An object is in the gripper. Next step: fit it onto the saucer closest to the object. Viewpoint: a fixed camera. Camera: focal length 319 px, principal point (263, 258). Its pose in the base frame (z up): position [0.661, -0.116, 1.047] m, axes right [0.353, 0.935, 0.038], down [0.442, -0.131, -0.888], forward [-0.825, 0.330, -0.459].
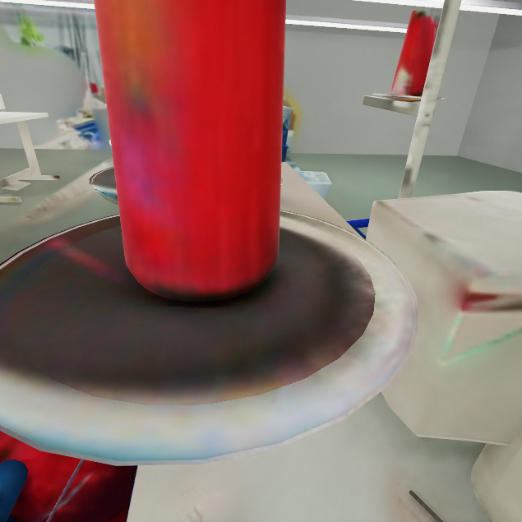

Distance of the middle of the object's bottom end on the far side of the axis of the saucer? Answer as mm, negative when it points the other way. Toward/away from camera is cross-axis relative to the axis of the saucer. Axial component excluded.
-2.7

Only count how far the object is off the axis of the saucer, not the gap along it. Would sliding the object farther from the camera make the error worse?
No

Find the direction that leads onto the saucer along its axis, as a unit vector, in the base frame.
[0.00, 0.00, -1.00]

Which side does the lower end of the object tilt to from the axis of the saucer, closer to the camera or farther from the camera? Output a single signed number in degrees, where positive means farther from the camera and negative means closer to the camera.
4

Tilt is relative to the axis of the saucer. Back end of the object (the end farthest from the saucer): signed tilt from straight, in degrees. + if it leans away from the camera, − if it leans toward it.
-4°

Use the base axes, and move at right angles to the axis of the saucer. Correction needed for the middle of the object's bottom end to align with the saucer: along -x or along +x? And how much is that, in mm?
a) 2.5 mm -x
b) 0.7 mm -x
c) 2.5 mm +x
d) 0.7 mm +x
a

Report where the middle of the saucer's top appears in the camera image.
(207, 266)

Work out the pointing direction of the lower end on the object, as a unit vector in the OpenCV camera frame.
[-0.06, 0.85, 0.52]

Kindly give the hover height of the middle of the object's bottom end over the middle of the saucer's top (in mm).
4.3

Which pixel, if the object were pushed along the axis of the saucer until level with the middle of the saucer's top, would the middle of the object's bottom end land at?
(205, 270)
